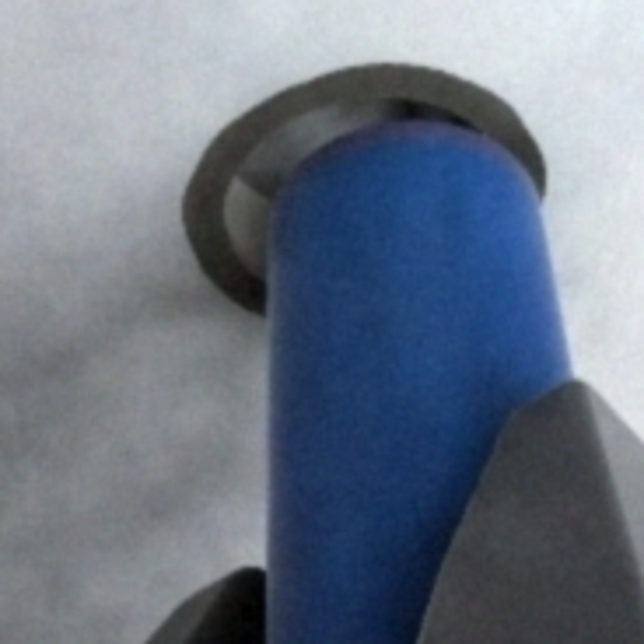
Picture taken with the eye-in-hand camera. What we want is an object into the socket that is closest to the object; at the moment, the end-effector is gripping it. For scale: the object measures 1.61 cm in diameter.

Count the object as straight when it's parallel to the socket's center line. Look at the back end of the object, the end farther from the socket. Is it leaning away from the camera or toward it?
Toward it
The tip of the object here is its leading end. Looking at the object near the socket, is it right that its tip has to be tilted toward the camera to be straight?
Yes
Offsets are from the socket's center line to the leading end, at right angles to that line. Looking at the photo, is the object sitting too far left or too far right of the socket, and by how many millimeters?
Too far right, 2 mm
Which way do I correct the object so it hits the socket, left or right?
left
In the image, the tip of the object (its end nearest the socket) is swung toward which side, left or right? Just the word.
right
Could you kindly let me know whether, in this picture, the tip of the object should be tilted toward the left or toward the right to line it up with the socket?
The tip should be tilted toward the left.
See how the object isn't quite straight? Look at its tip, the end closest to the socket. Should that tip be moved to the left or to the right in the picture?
Left
